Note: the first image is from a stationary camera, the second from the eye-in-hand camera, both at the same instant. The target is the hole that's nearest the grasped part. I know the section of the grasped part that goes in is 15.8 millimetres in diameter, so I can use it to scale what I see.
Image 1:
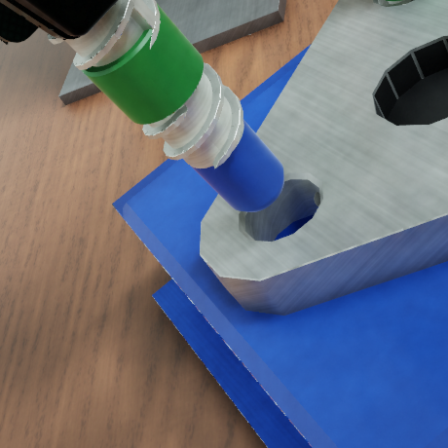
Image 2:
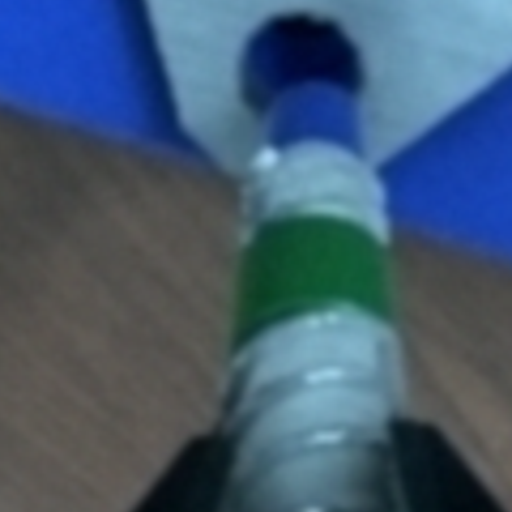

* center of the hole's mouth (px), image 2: (300, 74)
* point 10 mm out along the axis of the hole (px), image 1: (262, 178)
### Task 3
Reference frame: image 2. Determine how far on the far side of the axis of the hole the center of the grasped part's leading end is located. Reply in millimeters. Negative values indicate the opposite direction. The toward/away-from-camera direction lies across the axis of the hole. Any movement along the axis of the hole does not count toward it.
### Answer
3.2
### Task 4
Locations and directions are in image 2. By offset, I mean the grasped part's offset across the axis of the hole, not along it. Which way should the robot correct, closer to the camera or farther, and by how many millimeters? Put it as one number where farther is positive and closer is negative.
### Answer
-3.2 mm
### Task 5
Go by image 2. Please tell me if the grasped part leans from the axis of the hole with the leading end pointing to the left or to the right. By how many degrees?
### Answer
1° left
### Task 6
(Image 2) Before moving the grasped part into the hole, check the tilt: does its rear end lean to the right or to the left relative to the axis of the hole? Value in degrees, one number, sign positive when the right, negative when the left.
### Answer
1
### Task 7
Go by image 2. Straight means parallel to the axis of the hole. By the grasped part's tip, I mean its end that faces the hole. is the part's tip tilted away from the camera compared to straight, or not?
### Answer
no
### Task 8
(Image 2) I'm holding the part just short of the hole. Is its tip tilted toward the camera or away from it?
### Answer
Toward the camera.
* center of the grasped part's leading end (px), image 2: (314, 113)
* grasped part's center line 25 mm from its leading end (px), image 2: (314, 205)
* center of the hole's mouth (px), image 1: (279, 206)
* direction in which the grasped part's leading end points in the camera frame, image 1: [0.54, 0.50, 0.68]
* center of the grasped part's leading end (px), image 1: (261, 190)
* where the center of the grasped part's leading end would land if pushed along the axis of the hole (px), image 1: (279, 218)
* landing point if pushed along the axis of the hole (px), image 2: (315, 92)
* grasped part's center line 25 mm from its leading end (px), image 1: (202, 127)
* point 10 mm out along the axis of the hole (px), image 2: (299, 95)
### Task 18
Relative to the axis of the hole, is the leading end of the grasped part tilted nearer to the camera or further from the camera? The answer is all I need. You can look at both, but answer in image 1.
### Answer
further
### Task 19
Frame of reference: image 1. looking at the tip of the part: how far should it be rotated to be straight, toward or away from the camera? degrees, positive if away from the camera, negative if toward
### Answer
-5°
